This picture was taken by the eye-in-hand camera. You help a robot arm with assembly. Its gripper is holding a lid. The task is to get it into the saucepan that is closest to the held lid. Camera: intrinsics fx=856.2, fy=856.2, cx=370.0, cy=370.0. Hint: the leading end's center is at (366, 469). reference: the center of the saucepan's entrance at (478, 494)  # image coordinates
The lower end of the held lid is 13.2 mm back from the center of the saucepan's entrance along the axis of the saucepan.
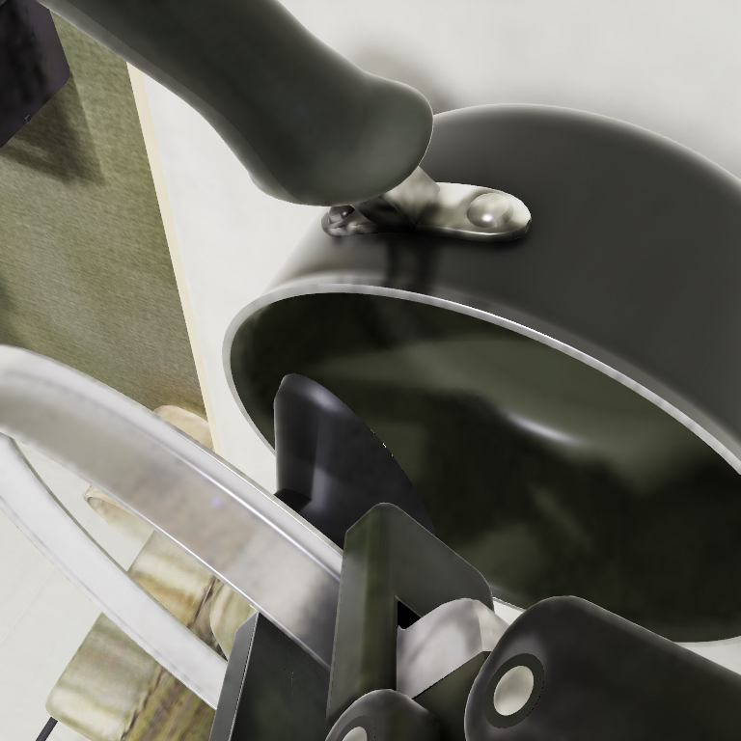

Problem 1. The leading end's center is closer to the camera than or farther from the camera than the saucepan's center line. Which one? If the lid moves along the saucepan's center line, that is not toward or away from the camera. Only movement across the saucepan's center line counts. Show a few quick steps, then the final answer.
Leading end at (366, 469), saucepan at (478, 494)
Gap along the axis ≈ 13.2 mm
Pushed straight in, it lands at (391, 423)
Its miss has a component of 22.3 px closer to the camera
Scale that way ≈ 1.68 px/mm
Offset = 22.3 / 1.68 = 13.3 mm
=> Closer

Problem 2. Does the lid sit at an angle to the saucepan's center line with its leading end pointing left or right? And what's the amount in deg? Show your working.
Leading end at (366, 469)
50 mm back along its center line: (225, 646)
If it were straight, that would be at (255, 668)
The difference has a component of 36.2 px left
At about 4.87 px/mm, that's 36.2 / 4.87 = 7.4 mm
Its tail end leans asin(7.4 / 50) = 9° that way, so its leading end points right
=> 9 deg right

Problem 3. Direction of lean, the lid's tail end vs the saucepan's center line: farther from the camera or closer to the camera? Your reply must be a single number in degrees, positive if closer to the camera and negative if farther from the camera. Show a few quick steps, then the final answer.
If it were straight, the lid would be seen about 69° from end-on
It's seen about 67° from end-on
Its tail end leans 69 - 67 = 2° closer to the camera, so its leading end points farther from the camera
=> 2
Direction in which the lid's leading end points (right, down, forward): [0.57, -0.67, 0.47]
